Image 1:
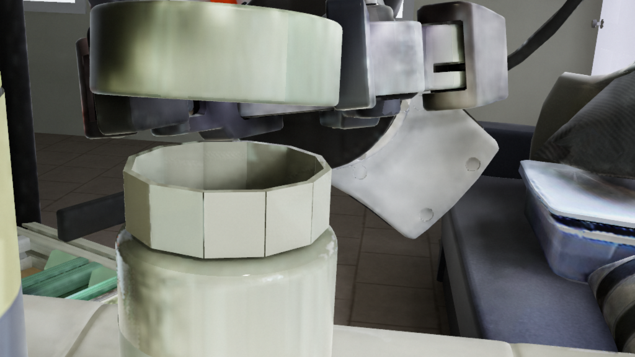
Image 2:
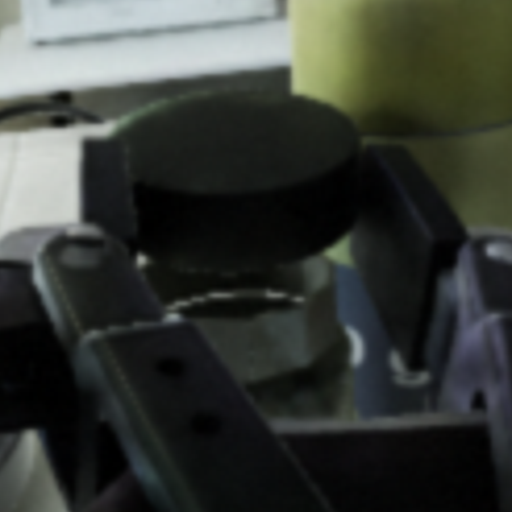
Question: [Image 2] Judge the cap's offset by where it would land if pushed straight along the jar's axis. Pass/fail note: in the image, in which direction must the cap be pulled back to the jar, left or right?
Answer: Left
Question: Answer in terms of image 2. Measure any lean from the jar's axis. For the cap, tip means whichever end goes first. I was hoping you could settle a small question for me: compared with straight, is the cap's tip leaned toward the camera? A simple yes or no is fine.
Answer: No
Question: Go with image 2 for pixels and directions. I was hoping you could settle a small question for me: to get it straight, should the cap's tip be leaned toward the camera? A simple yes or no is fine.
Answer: Yes
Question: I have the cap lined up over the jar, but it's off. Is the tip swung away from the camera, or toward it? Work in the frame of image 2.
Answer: Away from the camera.
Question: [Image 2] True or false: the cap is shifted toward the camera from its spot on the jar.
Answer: False
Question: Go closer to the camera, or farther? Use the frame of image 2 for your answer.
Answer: Closer.
